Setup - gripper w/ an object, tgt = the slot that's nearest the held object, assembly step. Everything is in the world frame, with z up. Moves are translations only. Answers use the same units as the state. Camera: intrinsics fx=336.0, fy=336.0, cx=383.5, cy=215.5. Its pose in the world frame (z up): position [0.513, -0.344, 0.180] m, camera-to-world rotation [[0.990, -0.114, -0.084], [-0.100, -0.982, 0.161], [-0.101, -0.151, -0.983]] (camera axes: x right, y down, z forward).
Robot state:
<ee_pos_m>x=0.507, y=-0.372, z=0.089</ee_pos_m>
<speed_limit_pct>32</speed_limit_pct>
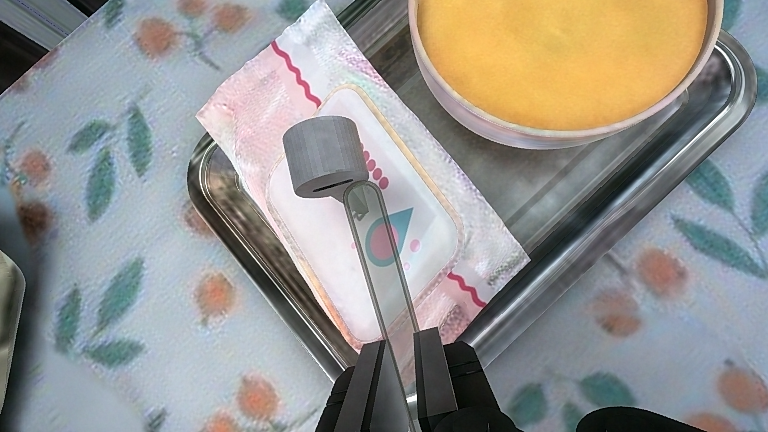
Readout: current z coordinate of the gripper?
0.089 m
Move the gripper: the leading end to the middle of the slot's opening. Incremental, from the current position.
x=-0.007, y=-0.001, z=0.000
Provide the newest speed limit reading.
32%
